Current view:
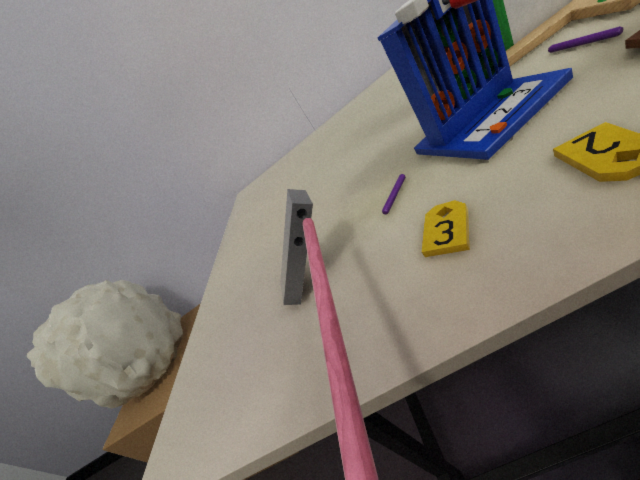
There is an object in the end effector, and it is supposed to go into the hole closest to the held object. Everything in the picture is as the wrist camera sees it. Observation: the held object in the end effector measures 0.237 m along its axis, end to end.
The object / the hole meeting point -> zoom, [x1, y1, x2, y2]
[250, 160, 350, 260]
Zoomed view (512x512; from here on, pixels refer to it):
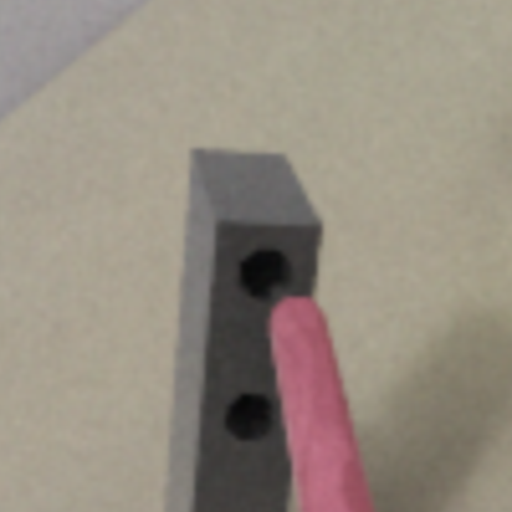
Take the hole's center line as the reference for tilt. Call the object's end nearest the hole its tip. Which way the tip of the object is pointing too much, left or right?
It points too much to the right.
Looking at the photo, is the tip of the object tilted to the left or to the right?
To the right.
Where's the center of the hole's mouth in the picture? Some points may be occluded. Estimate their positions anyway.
[265, 274]
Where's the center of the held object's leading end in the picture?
[293, 304]
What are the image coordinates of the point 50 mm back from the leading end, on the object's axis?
[324, 453]
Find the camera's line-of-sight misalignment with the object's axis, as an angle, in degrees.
25°
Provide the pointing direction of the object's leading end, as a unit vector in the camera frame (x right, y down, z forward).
[-0.13, -0.48, 0.87]
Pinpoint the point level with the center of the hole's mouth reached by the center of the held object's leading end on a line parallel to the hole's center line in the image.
[280, 273]
